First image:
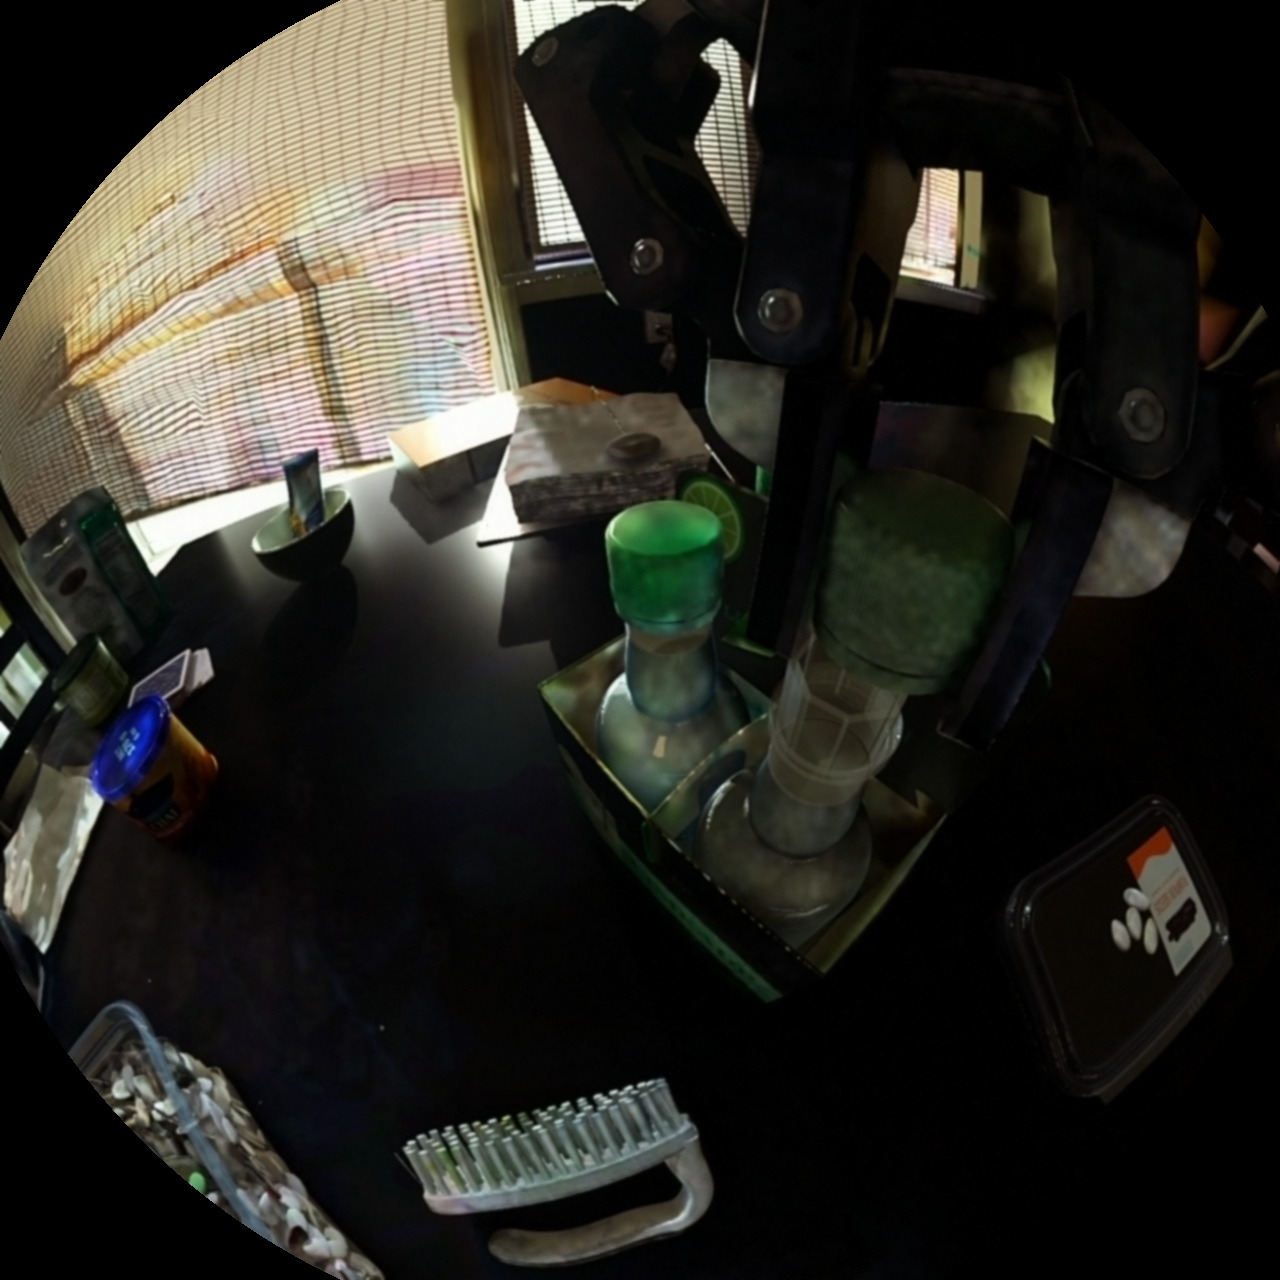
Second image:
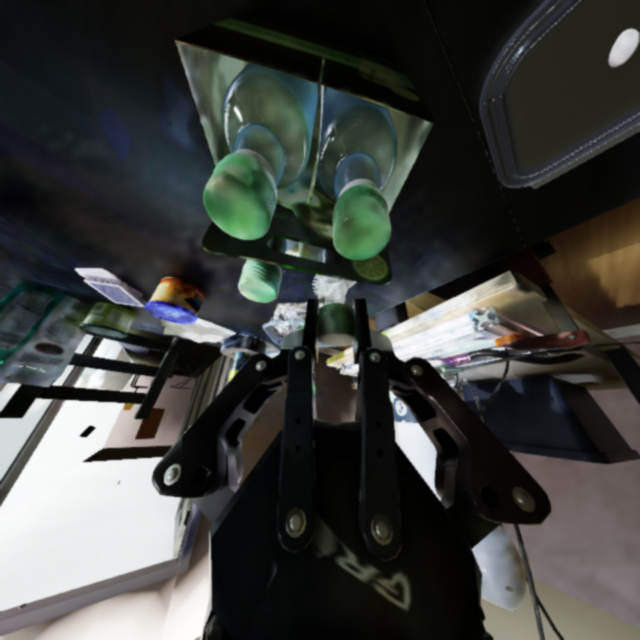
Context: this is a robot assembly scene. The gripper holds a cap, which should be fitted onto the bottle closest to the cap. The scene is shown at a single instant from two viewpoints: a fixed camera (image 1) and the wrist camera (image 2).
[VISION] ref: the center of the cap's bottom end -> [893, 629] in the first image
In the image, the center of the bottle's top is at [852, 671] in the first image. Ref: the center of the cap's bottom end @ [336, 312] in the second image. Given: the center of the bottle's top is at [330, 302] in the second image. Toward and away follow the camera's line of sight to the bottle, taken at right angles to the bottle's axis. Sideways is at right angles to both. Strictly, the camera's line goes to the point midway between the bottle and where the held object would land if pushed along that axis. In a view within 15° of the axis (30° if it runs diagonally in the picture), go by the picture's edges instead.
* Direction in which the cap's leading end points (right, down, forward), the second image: [0.05, -0.89, 0.46]
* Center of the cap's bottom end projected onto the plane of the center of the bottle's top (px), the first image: [877, 673]
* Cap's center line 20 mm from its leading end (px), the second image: [336, 340]
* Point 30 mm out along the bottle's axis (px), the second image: [329, 341]

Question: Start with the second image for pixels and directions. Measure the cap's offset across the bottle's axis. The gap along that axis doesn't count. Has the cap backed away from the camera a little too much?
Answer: No

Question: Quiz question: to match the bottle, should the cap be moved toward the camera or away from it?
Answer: Away from it
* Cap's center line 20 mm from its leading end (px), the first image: [930, 507]
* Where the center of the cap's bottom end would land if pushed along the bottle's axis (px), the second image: [336, 301]
